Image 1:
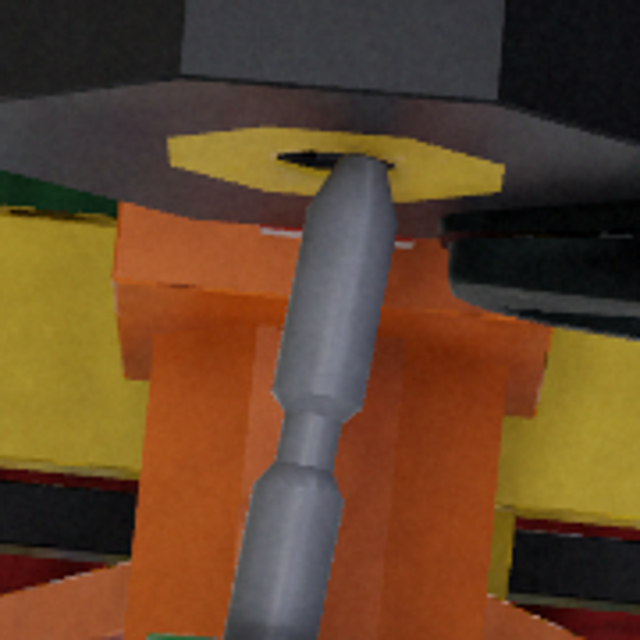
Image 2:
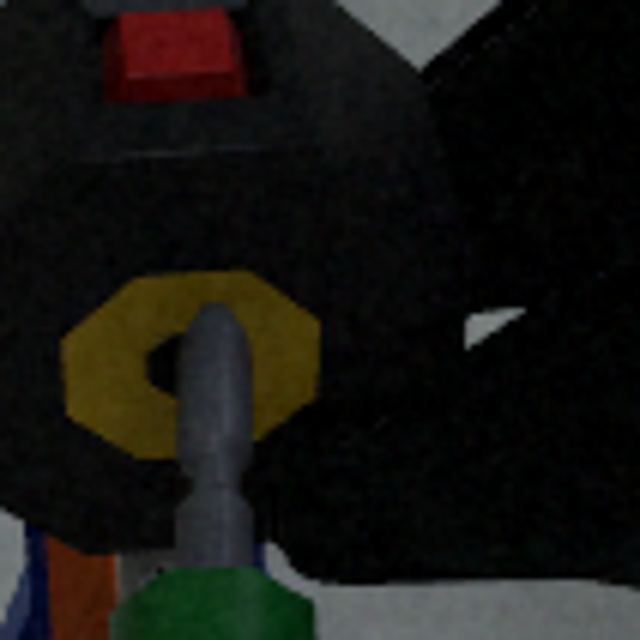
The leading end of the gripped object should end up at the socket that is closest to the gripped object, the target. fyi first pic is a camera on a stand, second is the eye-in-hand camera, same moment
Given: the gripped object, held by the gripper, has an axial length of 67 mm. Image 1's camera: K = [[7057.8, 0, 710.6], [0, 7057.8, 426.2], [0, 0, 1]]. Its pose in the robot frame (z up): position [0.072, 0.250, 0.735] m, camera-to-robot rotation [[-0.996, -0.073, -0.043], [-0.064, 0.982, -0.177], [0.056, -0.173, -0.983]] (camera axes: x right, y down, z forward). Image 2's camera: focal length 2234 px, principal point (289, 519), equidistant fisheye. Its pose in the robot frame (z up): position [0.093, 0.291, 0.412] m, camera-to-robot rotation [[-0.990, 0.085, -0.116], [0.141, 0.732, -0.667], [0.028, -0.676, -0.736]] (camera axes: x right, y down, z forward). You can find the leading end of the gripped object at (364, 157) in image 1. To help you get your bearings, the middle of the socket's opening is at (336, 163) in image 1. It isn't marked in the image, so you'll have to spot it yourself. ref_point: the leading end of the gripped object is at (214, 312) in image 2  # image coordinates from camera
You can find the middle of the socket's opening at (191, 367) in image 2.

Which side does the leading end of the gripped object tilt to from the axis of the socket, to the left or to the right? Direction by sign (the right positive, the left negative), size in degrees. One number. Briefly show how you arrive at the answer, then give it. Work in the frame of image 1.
Leading end at (364, 157)
30 mm back along its center line: (275, 608)
If it were straight, that would be at (330, 614)
The difference has a component of 54.7 px to the left
At about 15.58 px/mm, that's 54.7 / 15.58 = 3.5 mm
Its rear end leans asin(3.5 / 30) = 7° that way, so its leading end points to the right
So: 7

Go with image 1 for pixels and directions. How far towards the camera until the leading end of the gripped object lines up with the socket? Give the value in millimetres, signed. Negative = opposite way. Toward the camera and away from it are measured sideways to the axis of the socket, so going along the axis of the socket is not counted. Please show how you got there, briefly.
Image 1: leading end at (364, 157), socket at (336, 163)
Image 2: leading end at (214, 312), socket at (191, 367)
Let g be the gap along the axis, d the offset away from image 1's camera, and s the offset to the right in image 1
s ≈ 1.8 mm
In image 1 it looks -0.6 mm out along the axis: 0.98 g + 0.19 d = -0.6
In image 2 it looks -4.2 mm out along the axis: 0.71 g + 0.7 d + 0.09 s = -4.2
Solving: g = 0.7 mm, d = -7.0 mm
So: -7.0

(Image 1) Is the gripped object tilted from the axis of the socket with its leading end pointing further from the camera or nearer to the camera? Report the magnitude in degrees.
1° nearer
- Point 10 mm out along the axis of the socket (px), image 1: (325, 312)
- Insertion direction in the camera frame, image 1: [0.07, -0.99, 0.16]
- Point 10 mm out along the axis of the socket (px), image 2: (205, 451)
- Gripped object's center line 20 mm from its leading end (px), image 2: (214, 493)
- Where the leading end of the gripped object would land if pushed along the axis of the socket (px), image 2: (213, 306)
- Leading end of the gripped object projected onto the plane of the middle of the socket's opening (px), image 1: (365, 144)
